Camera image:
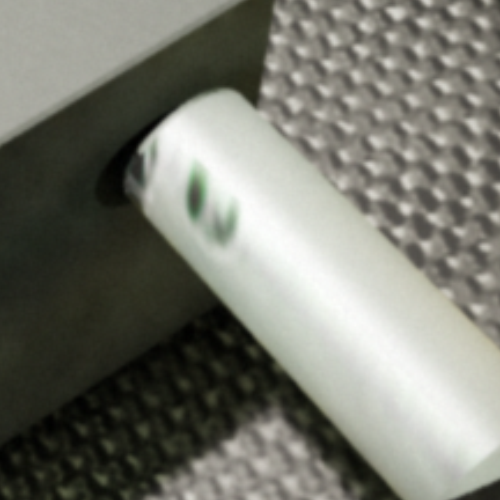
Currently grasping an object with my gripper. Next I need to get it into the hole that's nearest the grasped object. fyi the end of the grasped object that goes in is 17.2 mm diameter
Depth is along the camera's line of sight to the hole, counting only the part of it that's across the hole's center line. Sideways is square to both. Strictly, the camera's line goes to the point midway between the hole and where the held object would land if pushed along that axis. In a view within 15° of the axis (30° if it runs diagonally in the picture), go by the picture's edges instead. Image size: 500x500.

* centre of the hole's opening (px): (161, 153)
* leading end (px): (177, 139)
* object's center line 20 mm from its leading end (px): (301, 268)
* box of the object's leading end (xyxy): [119, 83, 234, 193]
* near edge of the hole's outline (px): (141, 129)
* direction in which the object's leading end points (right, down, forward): [-0.59, -0.68, 0.43]
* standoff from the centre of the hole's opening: 1.6 mm
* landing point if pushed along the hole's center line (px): (169, 129)
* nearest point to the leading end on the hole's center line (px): (169, 163)

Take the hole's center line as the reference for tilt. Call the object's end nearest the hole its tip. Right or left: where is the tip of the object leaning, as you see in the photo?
left

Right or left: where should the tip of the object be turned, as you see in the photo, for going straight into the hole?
right

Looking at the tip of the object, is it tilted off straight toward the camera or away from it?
Toward

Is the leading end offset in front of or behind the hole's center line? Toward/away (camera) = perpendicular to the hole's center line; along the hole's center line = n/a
in front

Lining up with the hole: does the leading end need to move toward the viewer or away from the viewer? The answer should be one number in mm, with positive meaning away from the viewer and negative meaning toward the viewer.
4.3
